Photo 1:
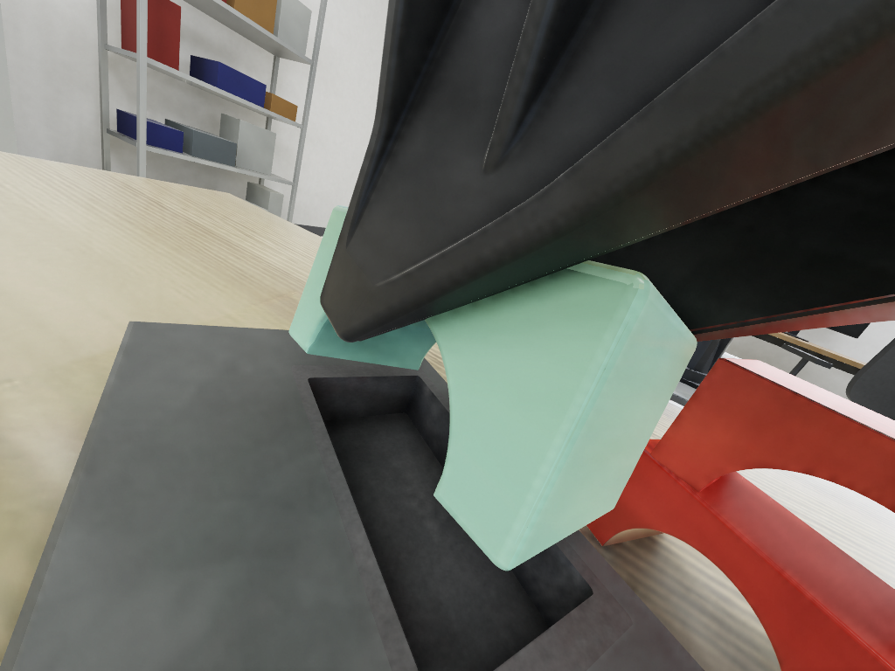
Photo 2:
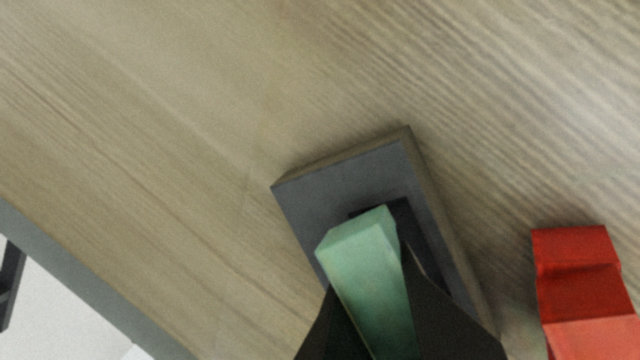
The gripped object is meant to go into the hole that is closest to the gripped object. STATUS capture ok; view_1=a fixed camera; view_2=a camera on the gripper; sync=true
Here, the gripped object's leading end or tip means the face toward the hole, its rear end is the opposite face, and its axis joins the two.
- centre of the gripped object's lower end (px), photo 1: (422, 408)
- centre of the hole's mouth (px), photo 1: (423, 464)
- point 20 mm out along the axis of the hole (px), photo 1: (456, 378)
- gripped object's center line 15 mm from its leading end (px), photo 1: (454, 331)
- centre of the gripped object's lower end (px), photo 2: (387, 274)
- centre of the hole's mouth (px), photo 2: (401, 260)
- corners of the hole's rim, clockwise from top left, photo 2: (347, 213), (406, 195), (456, 306), (398, 316)
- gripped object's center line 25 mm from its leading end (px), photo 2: (381, 299)
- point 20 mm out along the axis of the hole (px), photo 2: (393, 285)
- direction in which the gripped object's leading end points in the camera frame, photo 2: [0.25, -0.20, 0.95]
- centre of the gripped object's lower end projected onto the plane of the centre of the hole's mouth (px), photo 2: (393, 258)
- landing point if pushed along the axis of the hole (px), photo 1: (403, 461)
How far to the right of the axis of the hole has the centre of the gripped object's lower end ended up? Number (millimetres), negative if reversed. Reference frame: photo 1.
-3.8
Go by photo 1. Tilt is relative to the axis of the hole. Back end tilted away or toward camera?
away
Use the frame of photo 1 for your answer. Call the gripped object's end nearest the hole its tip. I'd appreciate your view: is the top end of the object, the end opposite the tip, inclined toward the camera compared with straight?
No
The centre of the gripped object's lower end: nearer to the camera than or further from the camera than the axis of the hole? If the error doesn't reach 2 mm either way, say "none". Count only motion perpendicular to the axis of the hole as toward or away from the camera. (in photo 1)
none
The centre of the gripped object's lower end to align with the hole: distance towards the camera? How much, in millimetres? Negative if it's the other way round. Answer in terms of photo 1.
-1.3
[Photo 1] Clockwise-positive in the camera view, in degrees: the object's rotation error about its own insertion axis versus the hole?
-5.8°
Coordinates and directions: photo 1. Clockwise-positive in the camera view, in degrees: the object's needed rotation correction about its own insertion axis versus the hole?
5.8°
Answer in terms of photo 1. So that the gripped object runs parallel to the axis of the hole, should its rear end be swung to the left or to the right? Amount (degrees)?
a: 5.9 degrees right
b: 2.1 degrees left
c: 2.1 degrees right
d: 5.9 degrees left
b
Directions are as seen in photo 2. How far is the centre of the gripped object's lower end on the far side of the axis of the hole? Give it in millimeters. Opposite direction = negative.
1.1
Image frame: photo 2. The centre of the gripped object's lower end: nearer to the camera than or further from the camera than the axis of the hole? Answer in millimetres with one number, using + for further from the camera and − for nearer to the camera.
1.1
